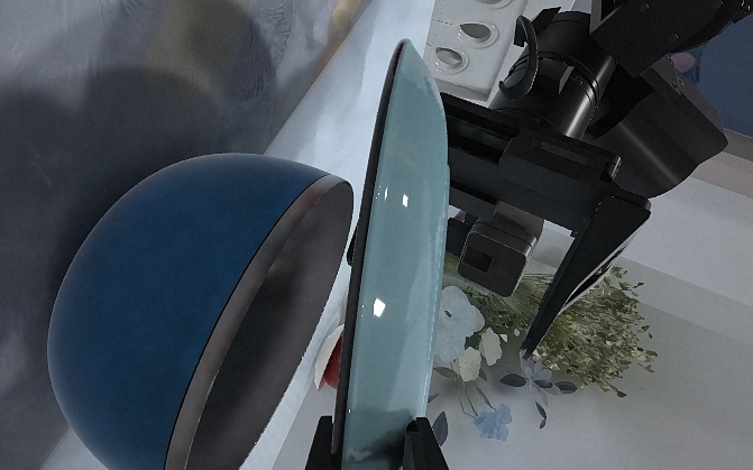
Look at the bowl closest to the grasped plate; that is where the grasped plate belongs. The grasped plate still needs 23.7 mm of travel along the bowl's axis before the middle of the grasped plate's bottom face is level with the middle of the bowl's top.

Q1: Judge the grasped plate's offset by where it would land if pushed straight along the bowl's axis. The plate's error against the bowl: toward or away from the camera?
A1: Away
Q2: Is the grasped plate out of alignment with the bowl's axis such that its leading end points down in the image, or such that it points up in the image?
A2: Down
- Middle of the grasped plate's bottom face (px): (378, 283)
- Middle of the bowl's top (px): (286, 334)
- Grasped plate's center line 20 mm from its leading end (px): (430, 290)
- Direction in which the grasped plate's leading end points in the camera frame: [-0.99, -0.11, 0.09]
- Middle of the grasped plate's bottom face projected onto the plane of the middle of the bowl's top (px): (322, 260)
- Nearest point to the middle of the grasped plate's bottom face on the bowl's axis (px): (345, 361)
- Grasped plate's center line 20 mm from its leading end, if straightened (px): (427, 304)
